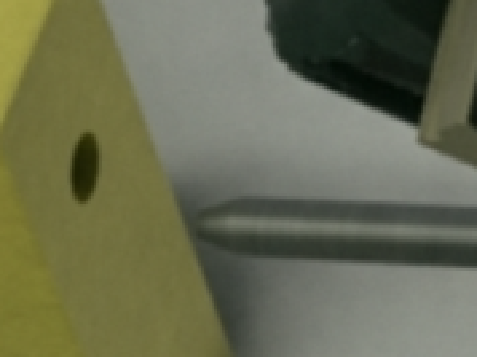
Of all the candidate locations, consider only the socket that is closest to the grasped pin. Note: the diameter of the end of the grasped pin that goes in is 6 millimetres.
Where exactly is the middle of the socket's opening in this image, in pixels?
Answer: (85, 167)
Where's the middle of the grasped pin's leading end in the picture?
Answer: (199, 224)
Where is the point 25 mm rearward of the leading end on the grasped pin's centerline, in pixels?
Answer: (431, 235)
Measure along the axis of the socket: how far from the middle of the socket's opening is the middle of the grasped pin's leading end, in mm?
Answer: 13.6 mm
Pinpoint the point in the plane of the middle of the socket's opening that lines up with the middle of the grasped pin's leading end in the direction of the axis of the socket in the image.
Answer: (71, 210)
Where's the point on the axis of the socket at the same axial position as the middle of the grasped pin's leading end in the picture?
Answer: (212, 180)
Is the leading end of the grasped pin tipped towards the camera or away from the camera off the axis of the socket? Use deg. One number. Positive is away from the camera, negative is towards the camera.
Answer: 6.3
